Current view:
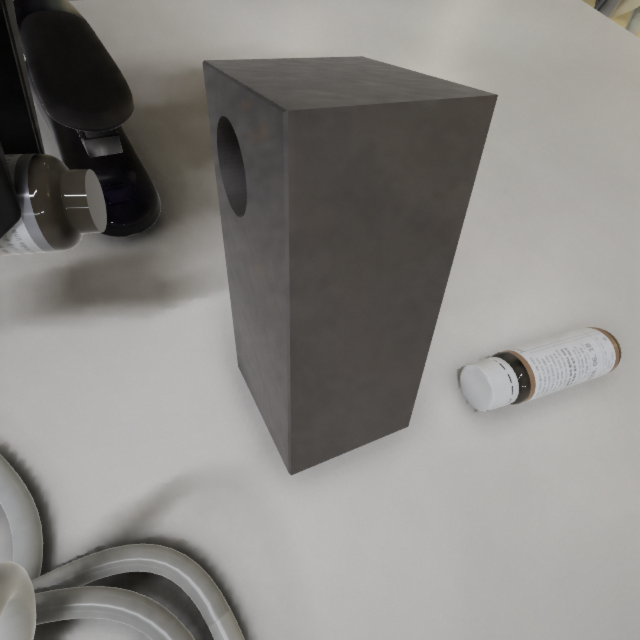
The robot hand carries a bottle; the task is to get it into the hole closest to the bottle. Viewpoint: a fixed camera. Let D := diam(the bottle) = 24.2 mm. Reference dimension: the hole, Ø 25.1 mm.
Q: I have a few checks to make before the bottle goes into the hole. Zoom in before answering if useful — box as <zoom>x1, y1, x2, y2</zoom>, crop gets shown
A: <zoom>0, 0, 380, 380</zoom>
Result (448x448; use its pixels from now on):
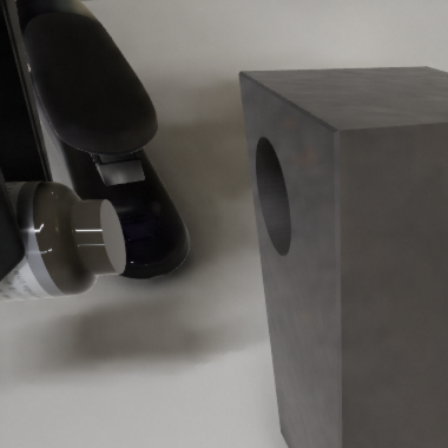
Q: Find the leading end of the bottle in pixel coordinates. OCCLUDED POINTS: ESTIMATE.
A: [113, 237]
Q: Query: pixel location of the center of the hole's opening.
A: [272, 199]
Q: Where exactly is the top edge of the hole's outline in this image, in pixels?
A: [261, 137]
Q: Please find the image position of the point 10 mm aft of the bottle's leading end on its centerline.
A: [64, 240]
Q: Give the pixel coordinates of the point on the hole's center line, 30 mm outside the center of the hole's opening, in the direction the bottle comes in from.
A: [126, 217]
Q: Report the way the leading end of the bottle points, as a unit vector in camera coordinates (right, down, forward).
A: [0.98, -0.11, 0.19]
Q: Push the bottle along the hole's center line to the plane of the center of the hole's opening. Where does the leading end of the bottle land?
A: [262, 217]
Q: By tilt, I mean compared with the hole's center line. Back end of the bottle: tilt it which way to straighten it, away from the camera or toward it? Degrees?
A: Toward the camera, 13°
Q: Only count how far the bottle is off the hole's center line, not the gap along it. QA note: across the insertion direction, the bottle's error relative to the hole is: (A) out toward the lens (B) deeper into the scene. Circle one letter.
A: B
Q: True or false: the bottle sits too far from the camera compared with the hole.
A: True
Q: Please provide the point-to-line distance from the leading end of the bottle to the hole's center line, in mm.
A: 13.2 mm
